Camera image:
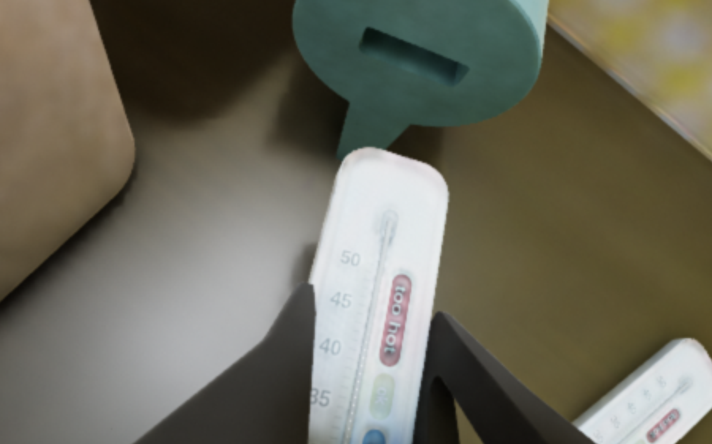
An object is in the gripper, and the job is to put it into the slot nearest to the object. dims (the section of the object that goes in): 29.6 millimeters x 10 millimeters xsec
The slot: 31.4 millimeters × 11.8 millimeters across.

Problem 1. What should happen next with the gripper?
Swing the object's rear end 2° away from the camera, pivoting on its leading end. Move the object 2 mm left and 5 mm toward the camera. Then guide it straight in.

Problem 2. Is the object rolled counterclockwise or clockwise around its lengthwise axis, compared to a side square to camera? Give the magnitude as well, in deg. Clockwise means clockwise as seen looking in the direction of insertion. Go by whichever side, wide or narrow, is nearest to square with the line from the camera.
clockwise, 12°

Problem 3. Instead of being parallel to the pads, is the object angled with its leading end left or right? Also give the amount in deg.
left, 1°

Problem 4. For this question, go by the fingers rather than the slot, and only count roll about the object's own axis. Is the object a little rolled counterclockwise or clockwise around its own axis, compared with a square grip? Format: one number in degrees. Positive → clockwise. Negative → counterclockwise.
-2

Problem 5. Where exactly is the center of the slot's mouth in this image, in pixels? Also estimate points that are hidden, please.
[413, 59]

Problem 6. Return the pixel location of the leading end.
[397, 162]

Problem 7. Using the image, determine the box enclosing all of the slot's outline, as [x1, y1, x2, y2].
[355, 25, 471, 88]

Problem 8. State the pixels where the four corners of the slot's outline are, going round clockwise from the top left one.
[366, 25], [471, 67], [454, 88], [355, 51]

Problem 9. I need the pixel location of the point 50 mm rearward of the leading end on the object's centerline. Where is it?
[358, 349]

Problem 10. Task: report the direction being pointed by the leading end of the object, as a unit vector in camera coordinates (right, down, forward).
[0.17, -0.89, 0.43]

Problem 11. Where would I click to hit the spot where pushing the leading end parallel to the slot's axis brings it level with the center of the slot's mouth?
[418, 71]
